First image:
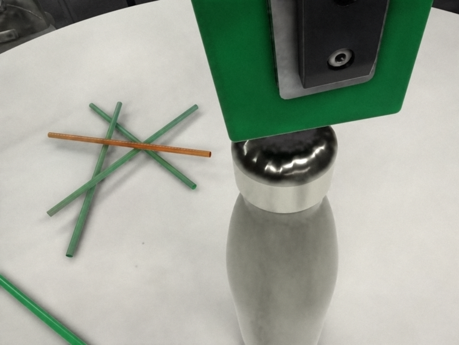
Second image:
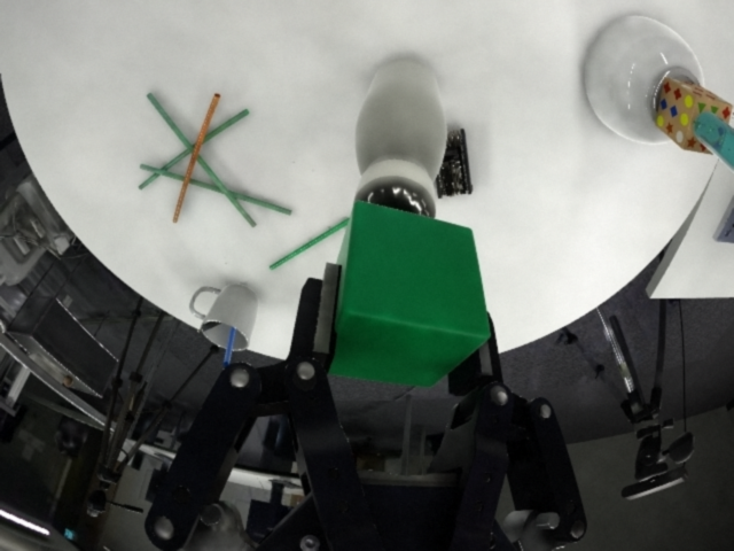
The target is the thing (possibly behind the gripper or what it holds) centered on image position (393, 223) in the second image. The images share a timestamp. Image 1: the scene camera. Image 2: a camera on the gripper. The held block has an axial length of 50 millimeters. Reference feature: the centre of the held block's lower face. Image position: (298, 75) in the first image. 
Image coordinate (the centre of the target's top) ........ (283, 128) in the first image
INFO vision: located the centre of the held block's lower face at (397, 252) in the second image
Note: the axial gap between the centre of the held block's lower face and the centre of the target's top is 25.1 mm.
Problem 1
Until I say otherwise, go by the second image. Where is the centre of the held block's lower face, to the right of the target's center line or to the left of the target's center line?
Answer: right

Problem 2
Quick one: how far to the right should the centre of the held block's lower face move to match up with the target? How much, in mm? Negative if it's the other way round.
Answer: -3.1

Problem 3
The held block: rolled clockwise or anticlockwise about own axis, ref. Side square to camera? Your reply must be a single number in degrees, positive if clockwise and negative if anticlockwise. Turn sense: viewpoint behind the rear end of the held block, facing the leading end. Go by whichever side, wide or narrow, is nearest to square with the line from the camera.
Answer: 18

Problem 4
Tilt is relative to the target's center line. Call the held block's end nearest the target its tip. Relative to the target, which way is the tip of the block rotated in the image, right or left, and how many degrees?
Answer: Left, 3 degrees

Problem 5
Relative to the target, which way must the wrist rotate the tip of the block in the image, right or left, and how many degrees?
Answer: Right, 3 degrees

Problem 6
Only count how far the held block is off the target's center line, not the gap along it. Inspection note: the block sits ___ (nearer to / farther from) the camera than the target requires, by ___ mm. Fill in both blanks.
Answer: Nearer to, 3.3 mm

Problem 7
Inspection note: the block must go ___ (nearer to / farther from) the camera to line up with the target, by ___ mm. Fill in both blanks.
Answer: Farther from, 3.3 mm

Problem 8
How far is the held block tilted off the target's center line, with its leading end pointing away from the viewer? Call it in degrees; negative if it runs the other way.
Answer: -6

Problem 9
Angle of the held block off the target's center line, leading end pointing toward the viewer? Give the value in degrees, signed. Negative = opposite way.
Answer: 6
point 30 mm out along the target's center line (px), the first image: (285, 60)
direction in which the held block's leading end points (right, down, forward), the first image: [0.18, 0.56, 0.81]
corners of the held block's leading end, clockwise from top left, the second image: (355, 197), (473, 227), (428, 294), (332, 275)
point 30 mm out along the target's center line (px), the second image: (389, 265)
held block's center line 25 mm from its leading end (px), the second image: (397, 300)
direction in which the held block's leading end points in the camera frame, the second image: [0.05, -0.79, 0.61]
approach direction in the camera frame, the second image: [0.11, -0.72, 0.69]
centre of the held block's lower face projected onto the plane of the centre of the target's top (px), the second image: (399, 218)
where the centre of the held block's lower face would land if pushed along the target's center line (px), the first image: (295, 130)

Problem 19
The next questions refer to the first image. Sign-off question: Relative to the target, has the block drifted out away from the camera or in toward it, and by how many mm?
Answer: In toward the camera, 1.4 mm
